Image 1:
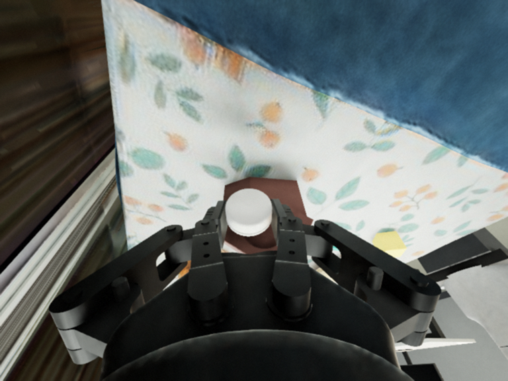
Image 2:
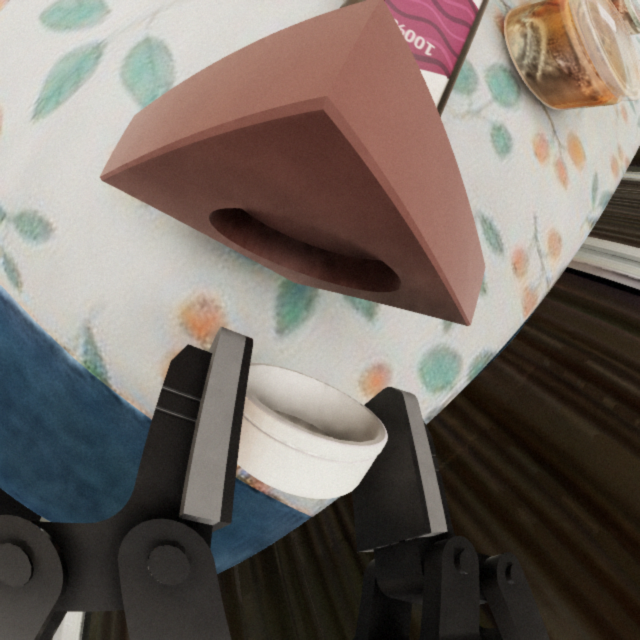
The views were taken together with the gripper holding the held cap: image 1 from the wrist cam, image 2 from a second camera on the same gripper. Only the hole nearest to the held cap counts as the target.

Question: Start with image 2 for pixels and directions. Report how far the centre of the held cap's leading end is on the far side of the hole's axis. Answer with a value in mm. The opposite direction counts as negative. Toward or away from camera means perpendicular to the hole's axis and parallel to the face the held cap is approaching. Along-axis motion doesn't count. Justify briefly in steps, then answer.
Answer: Image 2: leading end at (312, 399), hole at (303, 255)
Image 1: leading end at (249, 215), hole at (263, 225)
Let g be the gap along the axis, d the offset away from image 2's camera, and s the offset to the right in image 2
s ≈ 12.4 mm
In image 2 it looks 28.7 mm out along the axis: 0.98 g + 0.22 d - 0.02 s = 28.7
In image 1 it looks 7.2 mm out along the axis: 0.33 g + 0.83 d - 0.45 s = 7.2
Solving: g = 28.6 mm, d = 4.0 mm
Answer: 4.0
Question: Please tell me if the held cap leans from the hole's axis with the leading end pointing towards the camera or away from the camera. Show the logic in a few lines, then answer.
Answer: If it were straight, the held cap would be seen about 100° from end-on
It's seen about 108° from end-on
Its rear end leans 108 - 100 = 8° away from the camera, so its leading end points towards the camera
Answer: towards
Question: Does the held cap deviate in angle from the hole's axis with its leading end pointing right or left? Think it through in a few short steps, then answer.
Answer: Leading end at (312, 399)
10 mm back along its center line: (295, 436)
If it were straight, that would be at (298, 439)
The difference has a component of 3.0 px left
At about 4.35 px/mm, that's 3.0 / 4.35 = 0.7 mm
Its rear end leans asin(0.7 / 10) = 4° that way, so its leading end points right
Answer: right
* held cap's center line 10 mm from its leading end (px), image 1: (248, 208)
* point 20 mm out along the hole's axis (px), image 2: (271, 344)
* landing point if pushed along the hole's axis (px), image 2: (355, 278)
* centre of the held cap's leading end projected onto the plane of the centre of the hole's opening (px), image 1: (250, 227)
